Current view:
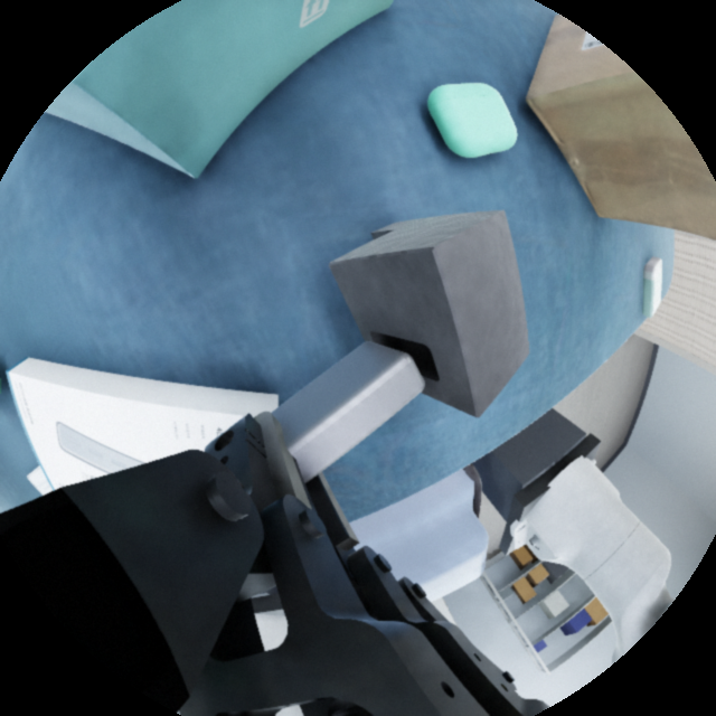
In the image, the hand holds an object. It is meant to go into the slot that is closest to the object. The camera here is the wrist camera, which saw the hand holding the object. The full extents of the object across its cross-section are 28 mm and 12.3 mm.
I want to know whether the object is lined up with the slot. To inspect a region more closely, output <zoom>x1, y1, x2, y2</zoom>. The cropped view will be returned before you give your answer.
<zoom>210, 290, 480, 560</zoom>
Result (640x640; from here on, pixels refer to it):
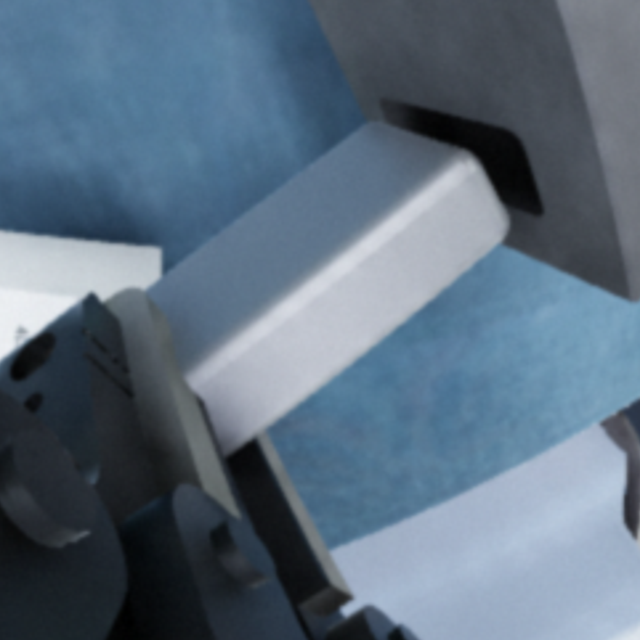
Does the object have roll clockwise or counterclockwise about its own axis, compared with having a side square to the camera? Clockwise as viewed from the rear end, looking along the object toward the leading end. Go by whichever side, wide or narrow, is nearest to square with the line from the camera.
Clockwise
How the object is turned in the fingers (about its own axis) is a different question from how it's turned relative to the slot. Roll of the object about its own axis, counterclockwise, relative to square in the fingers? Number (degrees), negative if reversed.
7
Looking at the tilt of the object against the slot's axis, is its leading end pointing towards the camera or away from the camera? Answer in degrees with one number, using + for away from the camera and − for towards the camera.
-8
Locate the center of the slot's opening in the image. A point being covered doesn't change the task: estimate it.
[454, 152]
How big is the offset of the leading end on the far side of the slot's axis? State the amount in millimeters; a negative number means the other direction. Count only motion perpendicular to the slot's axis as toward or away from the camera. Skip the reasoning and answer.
-0.1
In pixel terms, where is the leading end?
[439, 165]
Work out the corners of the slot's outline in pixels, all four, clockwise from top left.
[375, 95], [519, 132], [547, 220], [407, 167]
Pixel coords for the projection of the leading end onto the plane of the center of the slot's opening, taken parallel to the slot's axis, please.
[455, 153]
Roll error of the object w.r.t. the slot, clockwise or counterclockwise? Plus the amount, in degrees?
Counterclockwise, 7 degrees
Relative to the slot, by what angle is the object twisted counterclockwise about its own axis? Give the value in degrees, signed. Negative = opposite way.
7
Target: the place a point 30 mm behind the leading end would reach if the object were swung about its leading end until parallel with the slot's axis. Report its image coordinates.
[253, 312]
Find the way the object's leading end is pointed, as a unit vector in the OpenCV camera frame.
[0.78, -0.59, 0.20]
